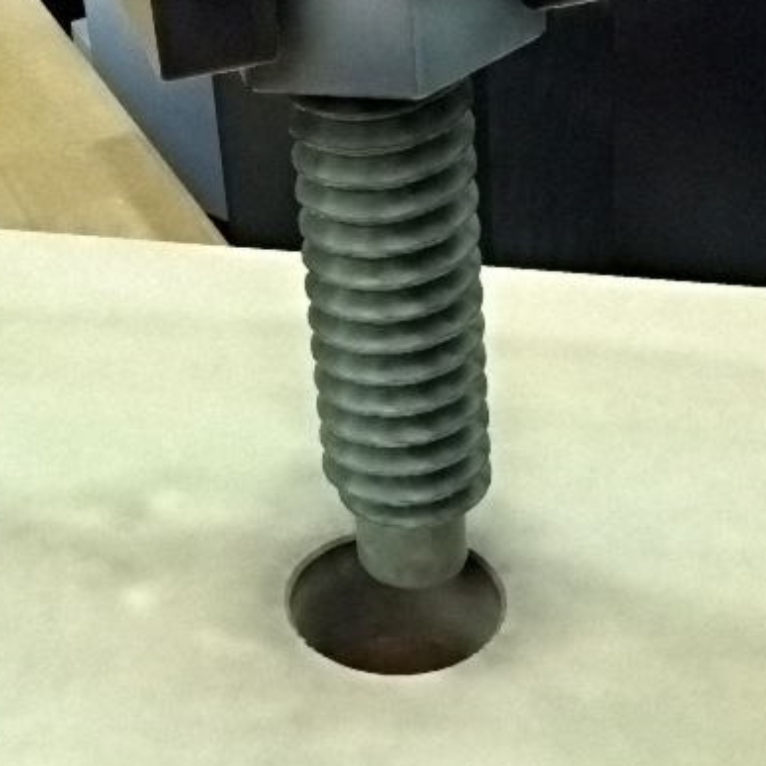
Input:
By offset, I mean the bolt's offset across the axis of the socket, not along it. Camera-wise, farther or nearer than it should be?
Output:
Farther
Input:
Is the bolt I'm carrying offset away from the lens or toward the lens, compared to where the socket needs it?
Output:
It's offset away from the lens.
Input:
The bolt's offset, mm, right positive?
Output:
1 mm
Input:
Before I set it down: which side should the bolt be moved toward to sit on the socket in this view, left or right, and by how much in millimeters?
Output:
Left, 1 millimeter
